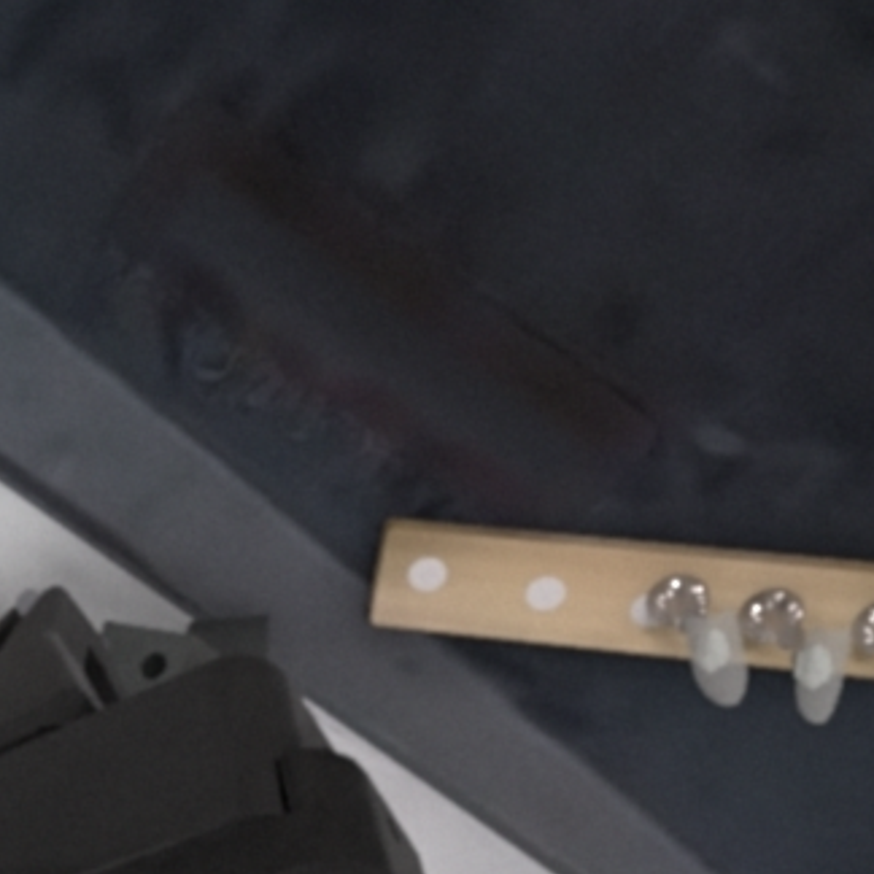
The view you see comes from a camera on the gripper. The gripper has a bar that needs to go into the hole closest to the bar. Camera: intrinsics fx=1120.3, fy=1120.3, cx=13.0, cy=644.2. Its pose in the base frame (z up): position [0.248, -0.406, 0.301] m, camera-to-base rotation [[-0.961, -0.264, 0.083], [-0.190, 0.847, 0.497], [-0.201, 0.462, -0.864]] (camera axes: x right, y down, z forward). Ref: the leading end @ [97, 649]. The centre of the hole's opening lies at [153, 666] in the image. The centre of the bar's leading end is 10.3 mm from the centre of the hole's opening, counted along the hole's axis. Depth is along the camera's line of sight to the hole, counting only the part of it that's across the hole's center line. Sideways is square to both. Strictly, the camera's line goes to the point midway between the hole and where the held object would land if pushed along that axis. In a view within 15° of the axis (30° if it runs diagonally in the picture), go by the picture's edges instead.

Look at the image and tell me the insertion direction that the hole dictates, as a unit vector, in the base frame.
[-0.61, 0.56, -0.57]

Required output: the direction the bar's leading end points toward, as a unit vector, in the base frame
[-0.51, 0.56, -0.65]

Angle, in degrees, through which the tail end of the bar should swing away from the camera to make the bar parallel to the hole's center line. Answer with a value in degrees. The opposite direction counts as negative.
7

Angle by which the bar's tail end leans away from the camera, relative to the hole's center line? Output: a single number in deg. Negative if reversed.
-7

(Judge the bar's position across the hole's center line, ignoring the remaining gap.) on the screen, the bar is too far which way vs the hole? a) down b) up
a

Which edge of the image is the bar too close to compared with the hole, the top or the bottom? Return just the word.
bottom

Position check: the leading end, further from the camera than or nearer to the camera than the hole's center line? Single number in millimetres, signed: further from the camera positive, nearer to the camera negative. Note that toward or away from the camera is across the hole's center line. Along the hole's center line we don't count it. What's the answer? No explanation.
5

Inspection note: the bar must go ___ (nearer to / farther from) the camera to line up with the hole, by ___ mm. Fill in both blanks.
Nearer to, 5 mm

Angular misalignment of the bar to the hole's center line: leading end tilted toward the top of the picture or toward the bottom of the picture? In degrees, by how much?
0°
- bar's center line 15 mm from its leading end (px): [59, 624]
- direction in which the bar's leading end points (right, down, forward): [0.51, 0.31, 0.80]
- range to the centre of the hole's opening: 22.0 cm
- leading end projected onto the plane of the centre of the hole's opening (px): [125, 668]
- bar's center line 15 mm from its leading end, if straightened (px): [52, 619]
